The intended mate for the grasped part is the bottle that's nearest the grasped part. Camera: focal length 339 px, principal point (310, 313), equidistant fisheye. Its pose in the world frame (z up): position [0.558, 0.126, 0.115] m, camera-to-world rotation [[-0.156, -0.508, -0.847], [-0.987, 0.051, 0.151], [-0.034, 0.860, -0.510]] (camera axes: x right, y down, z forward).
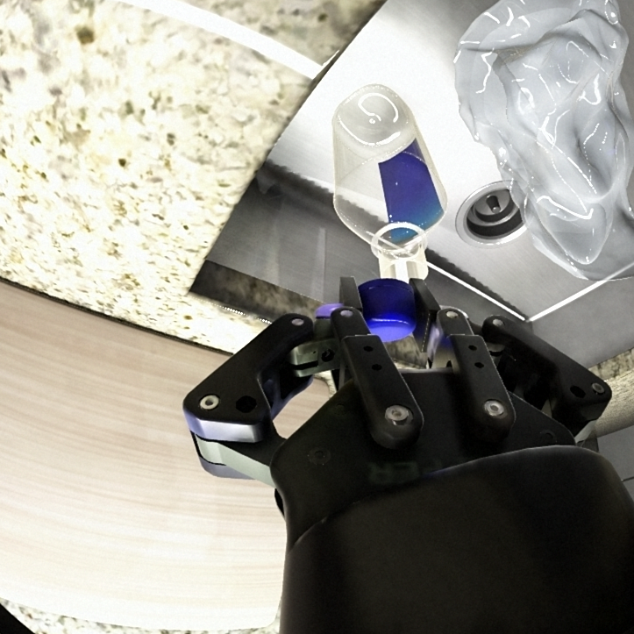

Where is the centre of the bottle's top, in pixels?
(404, 273)
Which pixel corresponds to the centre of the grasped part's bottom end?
(382, 294)
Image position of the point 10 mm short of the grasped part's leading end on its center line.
(384, 312)
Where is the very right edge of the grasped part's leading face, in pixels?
(413, 290)
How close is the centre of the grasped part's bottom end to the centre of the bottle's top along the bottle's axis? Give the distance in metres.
0.0152 m
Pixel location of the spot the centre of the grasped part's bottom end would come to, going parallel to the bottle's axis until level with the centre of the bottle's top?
(380, 269)
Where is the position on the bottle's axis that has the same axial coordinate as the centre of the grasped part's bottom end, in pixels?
(408, 298)
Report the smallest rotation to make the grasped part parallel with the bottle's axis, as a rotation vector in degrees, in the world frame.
[0, 4, 0]
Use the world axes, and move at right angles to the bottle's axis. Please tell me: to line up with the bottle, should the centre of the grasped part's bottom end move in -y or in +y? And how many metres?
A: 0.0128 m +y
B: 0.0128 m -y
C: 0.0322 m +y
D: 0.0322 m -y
B
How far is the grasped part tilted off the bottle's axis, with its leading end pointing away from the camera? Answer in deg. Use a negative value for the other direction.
-4
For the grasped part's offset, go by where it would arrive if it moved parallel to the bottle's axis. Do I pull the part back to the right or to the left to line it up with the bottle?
right
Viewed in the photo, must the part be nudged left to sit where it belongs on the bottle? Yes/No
No
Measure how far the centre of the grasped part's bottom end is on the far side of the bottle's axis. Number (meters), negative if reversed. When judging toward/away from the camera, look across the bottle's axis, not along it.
-0.0063
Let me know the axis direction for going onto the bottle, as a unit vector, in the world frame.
[0.00, 0.00, -1.00]
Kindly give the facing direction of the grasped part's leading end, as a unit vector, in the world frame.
[0.07, 0.00, -1.00]
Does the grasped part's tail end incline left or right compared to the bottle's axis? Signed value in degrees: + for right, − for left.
0
